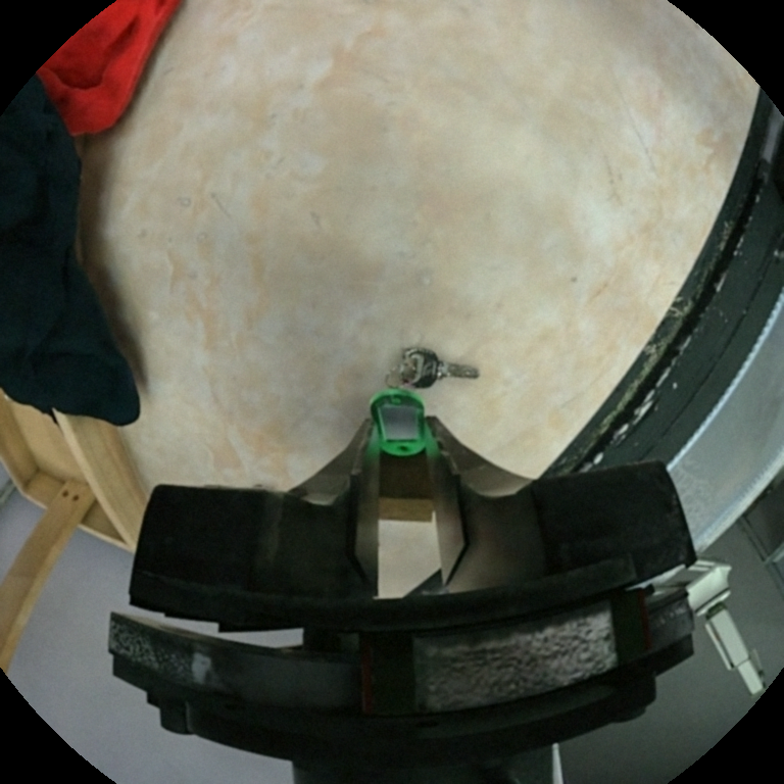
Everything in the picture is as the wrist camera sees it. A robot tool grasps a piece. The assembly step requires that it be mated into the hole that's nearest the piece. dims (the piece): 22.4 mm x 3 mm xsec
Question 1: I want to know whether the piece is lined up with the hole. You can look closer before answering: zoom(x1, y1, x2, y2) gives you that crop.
zoom(330, 360, 490, 520)
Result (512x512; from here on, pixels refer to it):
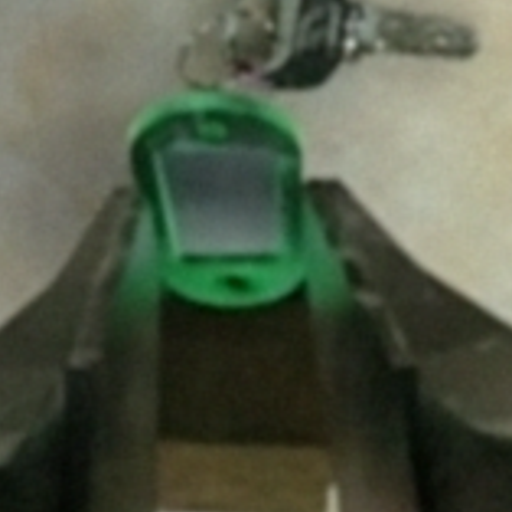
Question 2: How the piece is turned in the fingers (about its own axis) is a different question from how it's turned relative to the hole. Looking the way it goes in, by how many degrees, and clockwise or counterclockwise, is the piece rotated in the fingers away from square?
It's rotated 5° clockwise away from square.
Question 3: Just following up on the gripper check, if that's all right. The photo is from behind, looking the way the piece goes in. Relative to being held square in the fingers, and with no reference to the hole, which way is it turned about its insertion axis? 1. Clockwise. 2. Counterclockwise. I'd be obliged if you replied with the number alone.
1
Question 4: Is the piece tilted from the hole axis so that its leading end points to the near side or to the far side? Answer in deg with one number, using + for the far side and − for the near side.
1
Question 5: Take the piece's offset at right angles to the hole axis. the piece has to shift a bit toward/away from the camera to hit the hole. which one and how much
away, 8.7 mm
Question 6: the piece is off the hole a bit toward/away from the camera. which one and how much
toward, 8.7 mm
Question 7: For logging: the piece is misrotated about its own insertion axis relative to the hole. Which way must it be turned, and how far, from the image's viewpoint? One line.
clockwise 2 degrees
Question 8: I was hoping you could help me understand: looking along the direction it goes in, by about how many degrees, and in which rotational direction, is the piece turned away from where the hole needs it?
2° counterclockwise
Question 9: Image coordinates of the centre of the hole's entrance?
(234, 286)
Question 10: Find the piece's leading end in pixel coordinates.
(236, 298)
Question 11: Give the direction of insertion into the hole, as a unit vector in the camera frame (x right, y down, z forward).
[0.07, 0.64, 0.77]
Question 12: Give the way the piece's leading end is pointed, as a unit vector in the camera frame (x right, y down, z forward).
[0.10, 0.63, 0.77]
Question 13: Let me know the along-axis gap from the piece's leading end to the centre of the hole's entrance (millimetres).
11.7
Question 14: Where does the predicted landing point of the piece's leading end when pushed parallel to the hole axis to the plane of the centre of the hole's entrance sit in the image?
(238, 332)
